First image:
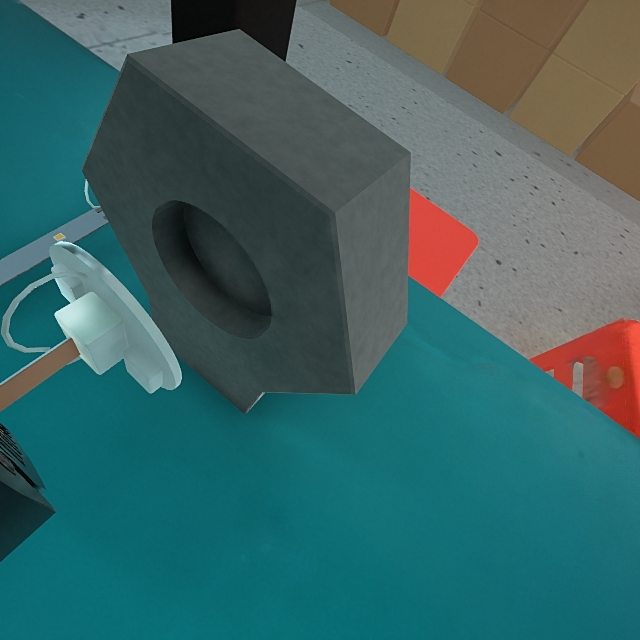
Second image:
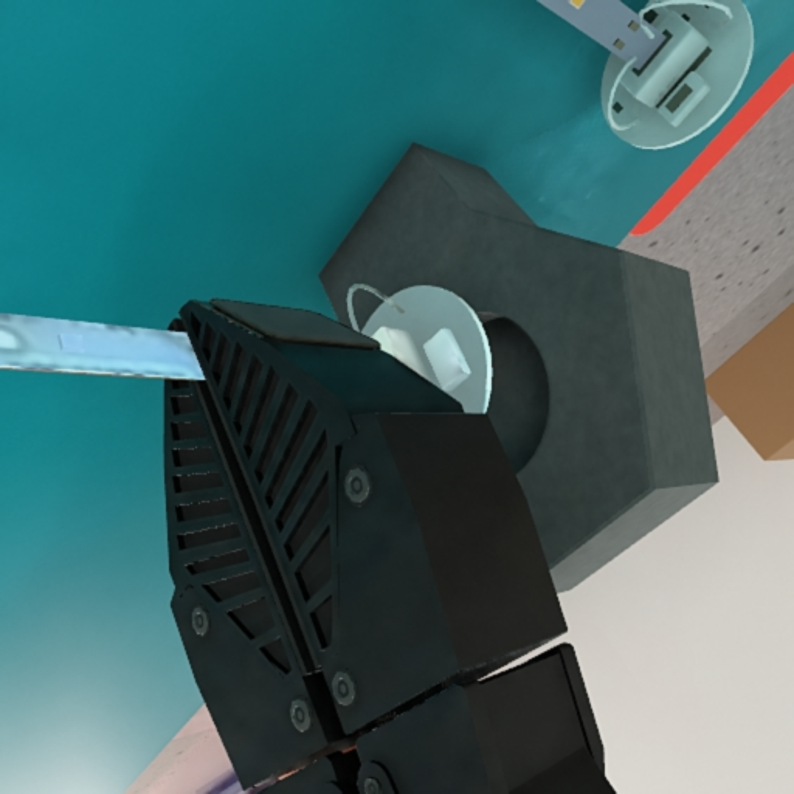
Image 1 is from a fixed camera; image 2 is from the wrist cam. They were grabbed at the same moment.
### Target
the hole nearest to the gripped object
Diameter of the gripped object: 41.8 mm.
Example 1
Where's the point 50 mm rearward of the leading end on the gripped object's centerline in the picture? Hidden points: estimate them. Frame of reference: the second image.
[226, 354]
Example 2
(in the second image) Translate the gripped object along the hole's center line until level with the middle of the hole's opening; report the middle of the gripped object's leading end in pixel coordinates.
[486, 384]
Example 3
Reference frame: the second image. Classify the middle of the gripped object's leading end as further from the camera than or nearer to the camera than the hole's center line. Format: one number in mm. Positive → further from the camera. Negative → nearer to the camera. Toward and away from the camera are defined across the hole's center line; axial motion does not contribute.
-3.2
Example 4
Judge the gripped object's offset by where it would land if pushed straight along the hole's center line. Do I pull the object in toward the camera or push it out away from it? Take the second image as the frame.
Push it out away from the camera, 3.2 mm.
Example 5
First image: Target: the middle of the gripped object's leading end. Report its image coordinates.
[121, 318]
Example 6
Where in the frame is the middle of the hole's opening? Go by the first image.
[209, 276]
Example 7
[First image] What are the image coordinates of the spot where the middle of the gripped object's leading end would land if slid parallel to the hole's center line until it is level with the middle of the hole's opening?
[196, 267]
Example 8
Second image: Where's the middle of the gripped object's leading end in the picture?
[418, 380]
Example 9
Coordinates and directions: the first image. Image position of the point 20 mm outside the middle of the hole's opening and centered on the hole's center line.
[149, 319]
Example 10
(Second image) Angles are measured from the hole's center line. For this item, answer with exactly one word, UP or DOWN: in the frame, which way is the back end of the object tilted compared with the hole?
UP
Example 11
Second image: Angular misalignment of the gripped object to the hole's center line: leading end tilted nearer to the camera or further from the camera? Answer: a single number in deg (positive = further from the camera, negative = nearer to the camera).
0
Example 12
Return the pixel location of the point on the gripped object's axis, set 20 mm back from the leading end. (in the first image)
[38, 373]
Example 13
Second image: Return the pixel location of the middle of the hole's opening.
[475, 399]
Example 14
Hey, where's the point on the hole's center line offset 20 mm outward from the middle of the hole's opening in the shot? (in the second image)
[419, 397]
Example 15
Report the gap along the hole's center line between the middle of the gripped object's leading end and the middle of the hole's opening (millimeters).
24.0 mm
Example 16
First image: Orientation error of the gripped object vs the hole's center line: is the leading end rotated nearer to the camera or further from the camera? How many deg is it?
nearer, 3°
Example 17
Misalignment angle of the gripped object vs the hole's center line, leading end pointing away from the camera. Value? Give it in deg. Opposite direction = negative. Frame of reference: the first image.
-3
